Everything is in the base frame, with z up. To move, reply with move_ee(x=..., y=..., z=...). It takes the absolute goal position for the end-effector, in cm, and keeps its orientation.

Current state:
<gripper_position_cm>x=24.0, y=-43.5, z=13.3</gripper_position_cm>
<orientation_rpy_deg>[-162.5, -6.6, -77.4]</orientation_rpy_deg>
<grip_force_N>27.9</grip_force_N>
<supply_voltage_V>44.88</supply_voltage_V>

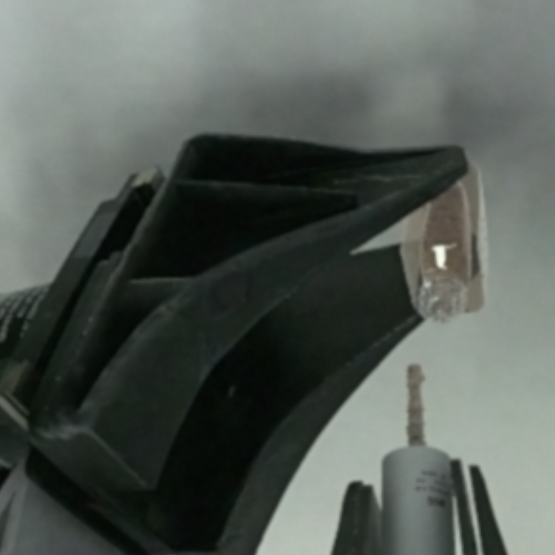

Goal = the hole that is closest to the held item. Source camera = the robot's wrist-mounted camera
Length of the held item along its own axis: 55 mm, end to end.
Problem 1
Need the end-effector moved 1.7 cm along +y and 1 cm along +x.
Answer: move_ee(x=25.0, y=-41.8, z=13.3)
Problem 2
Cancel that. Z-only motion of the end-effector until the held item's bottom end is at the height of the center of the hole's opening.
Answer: move_ee(x=24.0, y=-43.5, z=11.8)
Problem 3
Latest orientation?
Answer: [-162.5, -6.6, -77.4]
